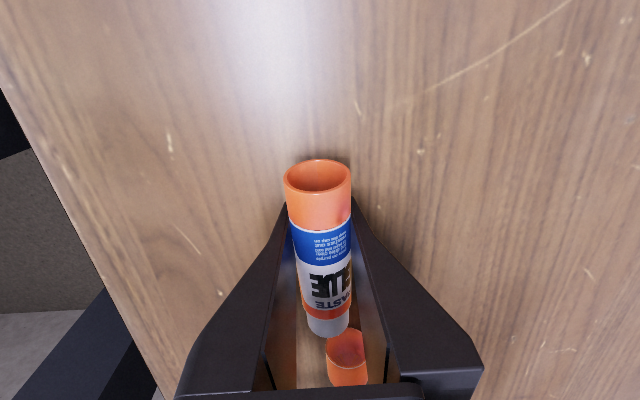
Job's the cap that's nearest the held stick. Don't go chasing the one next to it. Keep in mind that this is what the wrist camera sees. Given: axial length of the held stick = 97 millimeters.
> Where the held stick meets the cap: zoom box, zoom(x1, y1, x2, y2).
zoom(250, 150, 490, 390)
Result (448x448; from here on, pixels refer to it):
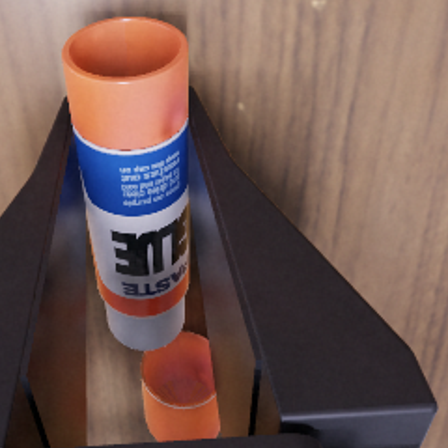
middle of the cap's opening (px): [182, 366]
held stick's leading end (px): [146, 313]
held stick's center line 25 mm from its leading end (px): [141, 262]
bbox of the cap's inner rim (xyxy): [143, 333, 221, 403]
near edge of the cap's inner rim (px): [185, 403]
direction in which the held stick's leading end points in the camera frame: [0.06, 0.81, 0.58]
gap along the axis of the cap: 23.1 mm
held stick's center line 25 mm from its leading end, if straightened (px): [141, 253]
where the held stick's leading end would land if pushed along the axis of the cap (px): [149, 362]
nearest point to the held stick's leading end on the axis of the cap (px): [180, 317]
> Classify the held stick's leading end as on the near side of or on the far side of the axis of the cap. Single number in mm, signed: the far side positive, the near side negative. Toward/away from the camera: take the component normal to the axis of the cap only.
1.9
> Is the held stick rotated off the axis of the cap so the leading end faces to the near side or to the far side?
far side
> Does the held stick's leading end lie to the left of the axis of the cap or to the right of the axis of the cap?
left
